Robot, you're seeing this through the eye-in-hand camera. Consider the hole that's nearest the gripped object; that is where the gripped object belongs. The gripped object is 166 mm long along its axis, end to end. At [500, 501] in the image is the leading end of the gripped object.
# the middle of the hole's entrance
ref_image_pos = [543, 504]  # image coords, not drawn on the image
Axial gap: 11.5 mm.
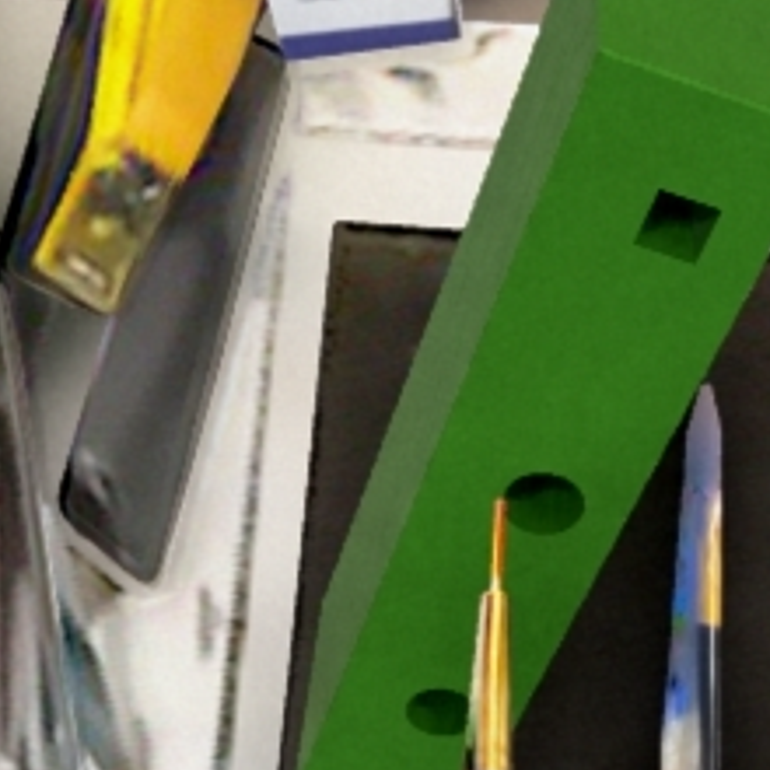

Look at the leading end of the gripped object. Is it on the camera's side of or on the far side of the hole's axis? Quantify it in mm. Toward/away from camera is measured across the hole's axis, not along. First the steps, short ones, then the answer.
Leading end at [500, 501], hole at [543, 504]
Gap along the axis ≈ 11.5 mm
Pushed straight in, it lands at [504, 439]
Its miss has a component of 62.7 px towards the camera
Scale that way ≈ 5.96 px/mm
Offset = 62.7 / 5.96 = 10.5 mm
Answer: Camera's side, 10.5 mm
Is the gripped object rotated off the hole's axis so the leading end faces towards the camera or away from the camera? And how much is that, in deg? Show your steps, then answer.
If it were straight, the gripped object would be seen about 42° from end-on
It's seen about 56° from end-on
Its back end leans 56 - 42 = 14° away from the camera, so its leading end points towards the camera
Answer: Towards, 14°
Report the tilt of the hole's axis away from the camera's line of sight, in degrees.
42°
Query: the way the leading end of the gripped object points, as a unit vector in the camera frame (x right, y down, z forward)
[0.01, -0.87, 0.49]
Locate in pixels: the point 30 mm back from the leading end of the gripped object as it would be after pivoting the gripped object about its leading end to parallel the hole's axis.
[490, 691]
